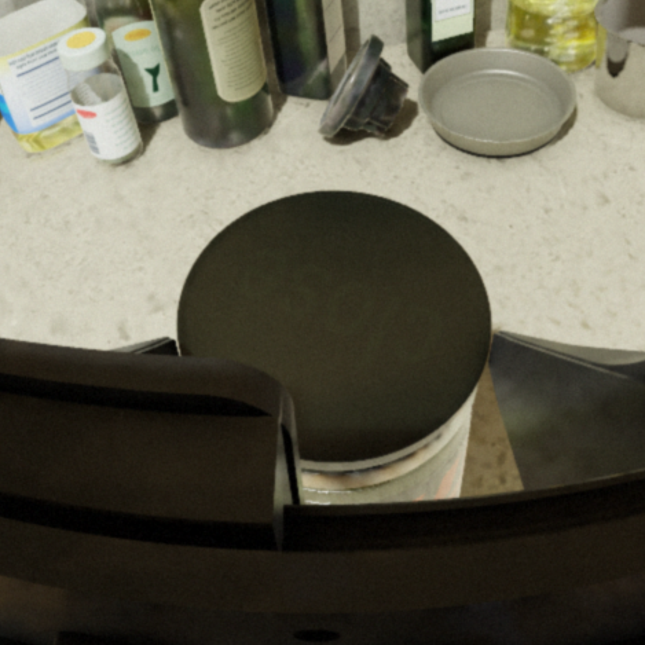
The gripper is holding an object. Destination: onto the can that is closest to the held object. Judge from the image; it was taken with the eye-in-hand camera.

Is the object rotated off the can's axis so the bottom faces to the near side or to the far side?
far side
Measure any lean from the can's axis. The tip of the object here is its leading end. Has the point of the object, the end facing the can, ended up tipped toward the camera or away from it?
Away from it
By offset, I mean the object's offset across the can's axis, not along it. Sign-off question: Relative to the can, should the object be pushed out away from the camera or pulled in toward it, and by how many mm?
In toward the camera, 1 mm
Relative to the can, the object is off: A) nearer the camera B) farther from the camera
B
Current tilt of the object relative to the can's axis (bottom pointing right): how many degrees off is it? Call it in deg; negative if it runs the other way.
-4
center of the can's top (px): (336, 348)
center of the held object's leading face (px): (334, 326)
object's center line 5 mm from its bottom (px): (334, 317)
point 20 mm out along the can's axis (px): (328, 304)
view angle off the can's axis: 33°
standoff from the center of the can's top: 8 mm
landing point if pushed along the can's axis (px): (337, 343)
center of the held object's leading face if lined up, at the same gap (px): (333, 331)
